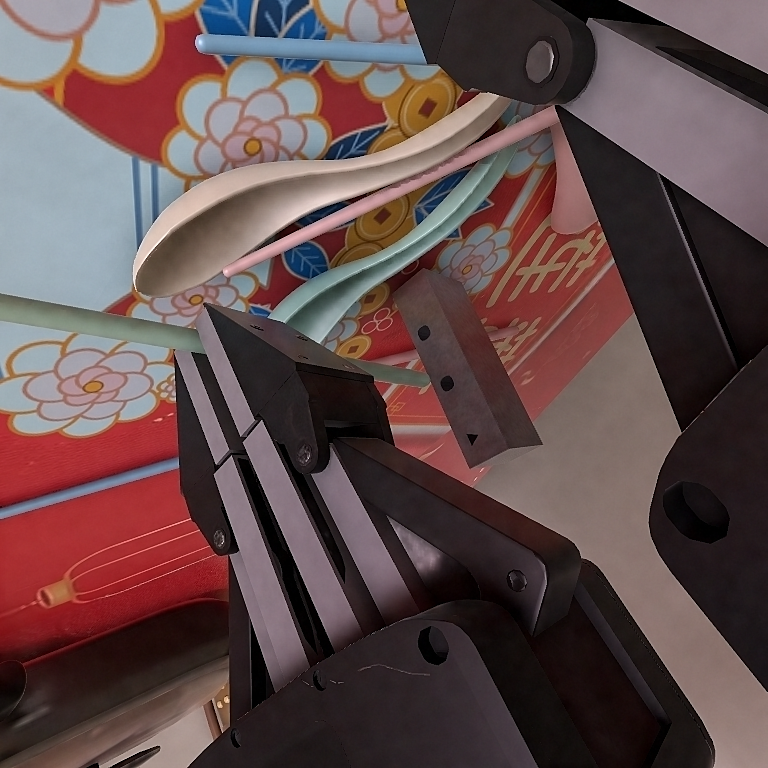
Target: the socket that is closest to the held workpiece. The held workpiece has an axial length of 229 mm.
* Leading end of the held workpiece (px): (425, 380)
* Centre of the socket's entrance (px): (447, 383)
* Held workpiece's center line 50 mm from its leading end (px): (346, 366)
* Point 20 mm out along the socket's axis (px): (421, 381)
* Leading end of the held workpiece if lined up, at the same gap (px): (420, 381)
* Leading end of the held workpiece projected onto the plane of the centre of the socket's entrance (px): (452, 382)
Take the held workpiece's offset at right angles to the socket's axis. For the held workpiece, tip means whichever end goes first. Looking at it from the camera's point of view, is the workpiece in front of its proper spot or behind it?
front
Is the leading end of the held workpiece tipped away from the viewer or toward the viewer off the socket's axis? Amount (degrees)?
Away, 1 degree
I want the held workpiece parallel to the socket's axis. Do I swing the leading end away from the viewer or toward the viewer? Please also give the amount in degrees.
Toward, 1 degree
